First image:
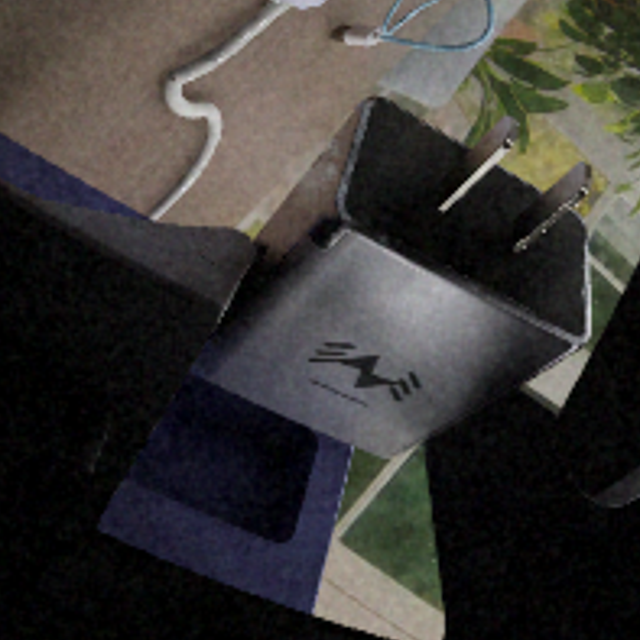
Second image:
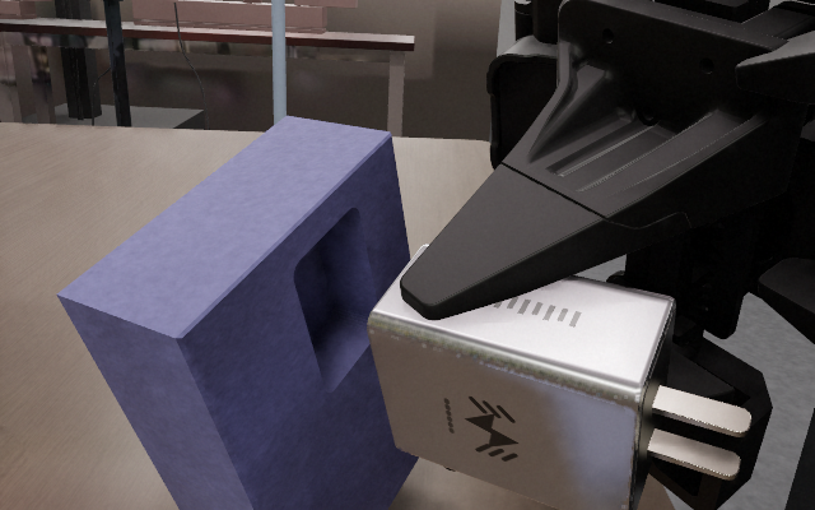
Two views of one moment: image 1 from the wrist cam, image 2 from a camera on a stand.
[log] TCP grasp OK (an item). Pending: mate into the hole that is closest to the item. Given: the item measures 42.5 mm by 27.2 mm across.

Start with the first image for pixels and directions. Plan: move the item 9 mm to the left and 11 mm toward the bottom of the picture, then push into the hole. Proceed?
Yes. It's already straight, so go ahead.
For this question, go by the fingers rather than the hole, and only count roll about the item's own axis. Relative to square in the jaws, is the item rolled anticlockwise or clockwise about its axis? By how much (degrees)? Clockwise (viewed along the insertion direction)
1° anticlockwise
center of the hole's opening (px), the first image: [213, 449]
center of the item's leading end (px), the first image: [313, 362]
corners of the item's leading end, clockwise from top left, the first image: [233, 258], [417, 349], [396, 466], [188, 373]
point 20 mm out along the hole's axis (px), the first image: [249, 418]
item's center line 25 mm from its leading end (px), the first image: [381, 303]
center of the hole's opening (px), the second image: [342, 302]
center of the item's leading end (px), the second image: [410, 348]
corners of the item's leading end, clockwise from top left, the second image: [426, 235], [447, 370], [395, 454], [361, 319]
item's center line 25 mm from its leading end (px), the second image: [517, 380]
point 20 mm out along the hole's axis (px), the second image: [410, 322]
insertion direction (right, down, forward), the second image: [-0.87, -0.21, 0.45]
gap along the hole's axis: 28 mm
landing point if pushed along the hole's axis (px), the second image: [308, 316]
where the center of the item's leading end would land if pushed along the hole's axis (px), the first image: [257, 411]
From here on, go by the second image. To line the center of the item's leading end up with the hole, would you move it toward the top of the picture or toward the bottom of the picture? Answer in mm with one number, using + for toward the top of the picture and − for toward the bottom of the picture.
+6
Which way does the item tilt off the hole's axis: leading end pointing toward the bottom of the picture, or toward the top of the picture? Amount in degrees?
1° down
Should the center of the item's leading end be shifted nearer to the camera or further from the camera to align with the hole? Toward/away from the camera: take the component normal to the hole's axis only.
further
